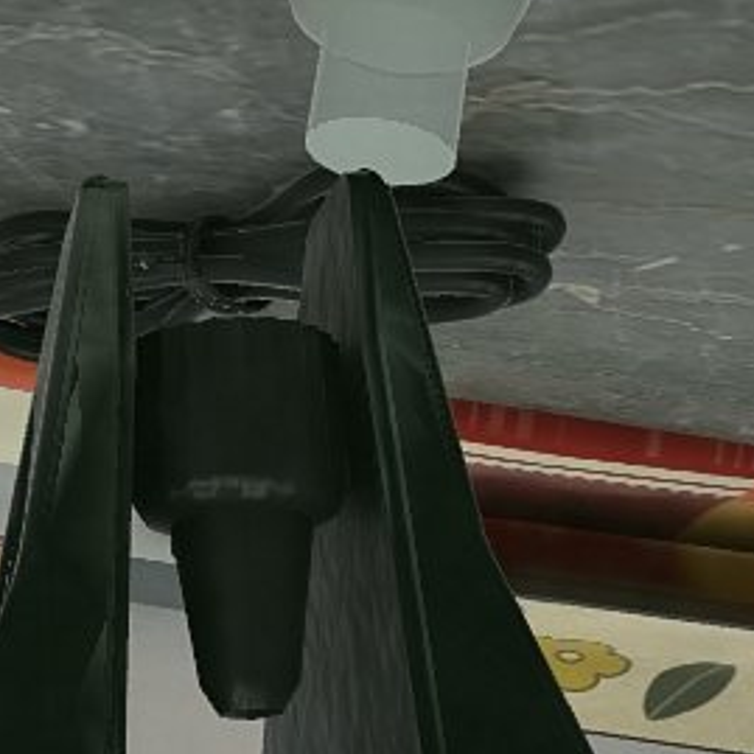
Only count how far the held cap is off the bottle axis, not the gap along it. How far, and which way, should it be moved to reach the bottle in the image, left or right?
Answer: 8.4 mm right
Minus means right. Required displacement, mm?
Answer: -8.4 mm
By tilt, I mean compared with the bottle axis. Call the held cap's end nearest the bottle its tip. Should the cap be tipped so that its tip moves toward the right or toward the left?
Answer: Its tip should move toward the right.
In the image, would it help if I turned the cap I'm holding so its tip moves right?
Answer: Yes
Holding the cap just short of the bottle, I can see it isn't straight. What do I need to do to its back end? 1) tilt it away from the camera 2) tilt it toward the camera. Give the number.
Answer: 1
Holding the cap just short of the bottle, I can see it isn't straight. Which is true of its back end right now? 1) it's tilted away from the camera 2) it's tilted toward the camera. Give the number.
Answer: 2
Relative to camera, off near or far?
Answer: Near
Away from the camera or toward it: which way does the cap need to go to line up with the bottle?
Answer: away
